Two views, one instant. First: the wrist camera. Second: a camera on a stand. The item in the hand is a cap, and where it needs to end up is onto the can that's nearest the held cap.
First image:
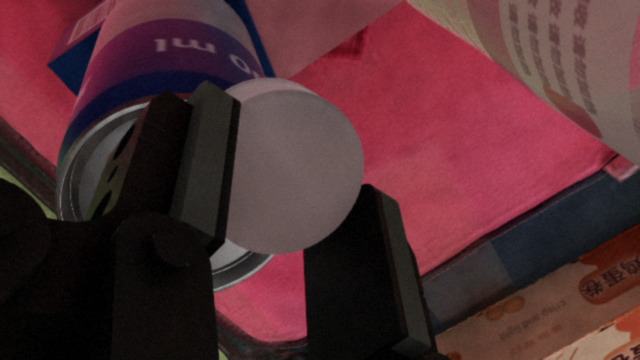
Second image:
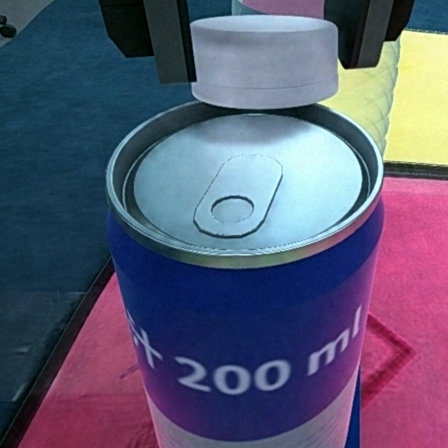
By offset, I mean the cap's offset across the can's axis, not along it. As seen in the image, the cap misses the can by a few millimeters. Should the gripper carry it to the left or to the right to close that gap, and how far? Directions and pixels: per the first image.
To the left, 19 mm
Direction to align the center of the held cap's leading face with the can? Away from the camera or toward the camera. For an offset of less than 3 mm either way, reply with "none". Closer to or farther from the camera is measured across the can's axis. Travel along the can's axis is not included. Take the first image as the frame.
away
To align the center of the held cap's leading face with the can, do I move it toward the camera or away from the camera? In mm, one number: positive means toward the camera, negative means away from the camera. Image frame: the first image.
-11
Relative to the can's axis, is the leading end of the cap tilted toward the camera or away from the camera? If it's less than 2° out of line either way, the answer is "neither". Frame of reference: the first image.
away
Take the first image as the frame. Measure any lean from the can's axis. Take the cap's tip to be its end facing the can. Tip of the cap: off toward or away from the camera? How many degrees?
Away, 10.1°
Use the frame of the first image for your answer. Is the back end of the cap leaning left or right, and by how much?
Right, 8.7°
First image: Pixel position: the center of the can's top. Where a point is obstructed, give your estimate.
(182,201)
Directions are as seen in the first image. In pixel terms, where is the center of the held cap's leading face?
(265,155)
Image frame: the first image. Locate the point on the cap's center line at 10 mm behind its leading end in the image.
(279,170)
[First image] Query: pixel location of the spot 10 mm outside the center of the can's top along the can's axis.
(183,227)
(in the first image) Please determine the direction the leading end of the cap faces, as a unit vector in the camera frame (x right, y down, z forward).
[-0.35, -0.31, 0.88]
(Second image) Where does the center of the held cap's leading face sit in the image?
(267,88)
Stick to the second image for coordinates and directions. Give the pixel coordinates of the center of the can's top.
(254,166)
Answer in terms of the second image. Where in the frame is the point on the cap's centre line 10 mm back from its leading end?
(265,45)
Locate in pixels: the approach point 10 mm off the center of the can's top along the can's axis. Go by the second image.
(253,122)
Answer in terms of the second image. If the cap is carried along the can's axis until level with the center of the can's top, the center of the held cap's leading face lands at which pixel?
(267,109)
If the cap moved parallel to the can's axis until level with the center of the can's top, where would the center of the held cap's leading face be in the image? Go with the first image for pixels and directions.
(262,143)
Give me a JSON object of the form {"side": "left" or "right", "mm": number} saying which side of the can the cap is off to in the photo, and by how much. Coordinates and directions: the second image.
{"side": "right", "mm": 3}
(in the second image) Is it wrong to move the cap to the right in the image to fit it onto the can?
Yes
